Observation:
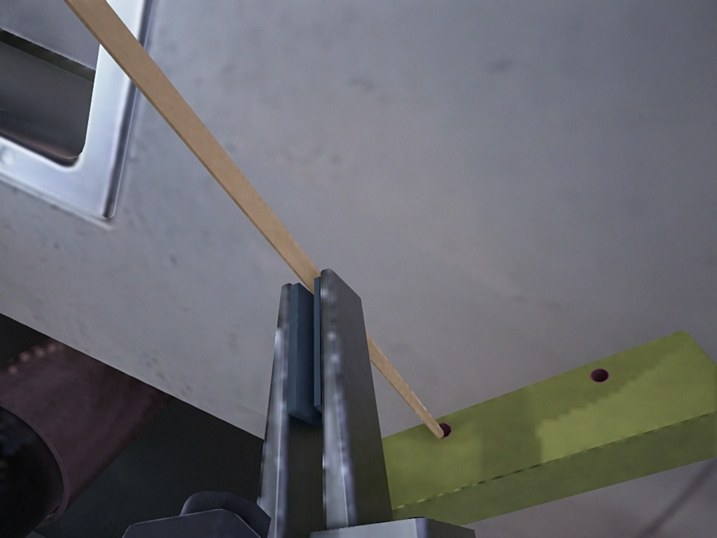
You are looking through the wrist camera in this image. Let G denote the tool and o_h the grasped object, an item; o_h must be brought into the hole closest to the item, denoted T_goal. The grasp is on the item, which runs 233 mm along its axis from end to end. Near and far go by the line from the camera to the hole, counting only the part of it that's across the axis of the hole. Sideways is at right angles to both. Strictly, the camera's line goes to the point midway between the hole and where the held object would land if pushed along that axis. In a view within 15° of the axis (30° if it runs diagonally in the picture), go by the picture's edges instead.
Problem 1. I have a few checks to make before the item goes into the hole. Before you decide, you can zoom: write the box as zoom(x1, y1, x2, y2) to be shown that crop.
zoom(380, 370, 480, 470)
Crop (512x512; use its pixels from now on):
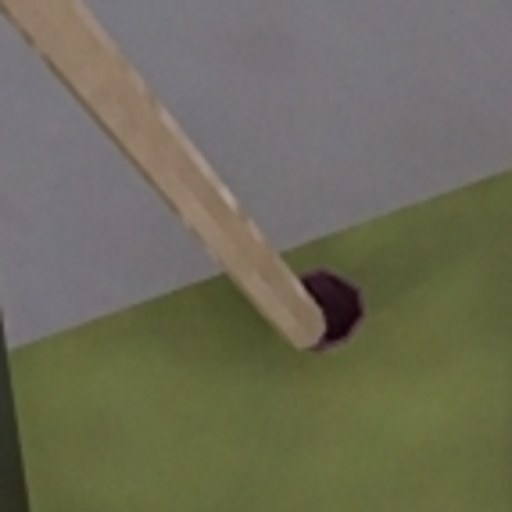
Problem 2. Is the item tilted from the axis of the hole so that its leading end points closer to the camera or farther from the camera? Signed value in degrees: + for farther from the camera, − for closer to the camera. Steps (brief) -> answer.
Leading end at (303, 321)
50 mm back along its center line: (84, 54)
If it were straight, that would be at (44, 3)
The difference has a component of 59.8 px closer to the camera
At about 7.74 px/mm, that's 59.8 / 7.74 = 7.7 mm
Its tail end leans asin(7.7 / 50) = 9° that way, so its leading end points farther from the camera
Answer: 9
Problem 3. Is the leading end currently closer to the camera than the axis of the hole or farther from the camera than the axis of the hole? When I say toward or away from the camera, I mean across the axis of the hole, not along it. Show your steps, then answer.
Leading end at (303, 321), hole at (326, 306)
Gap along the axis ≈ 1.4 mm
Pushed straight in, it lands at (309, 329)
Its miss has a component of 6.3 px closer to the camera
Scale that way ≈ 8.38 px/mm
Offset = 6.3 / 8.38 = 0.8 mm
Answer: Closer
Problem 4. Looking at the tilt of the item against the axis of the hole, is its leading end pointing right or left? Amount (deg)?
0°
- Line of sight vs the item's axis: 32°
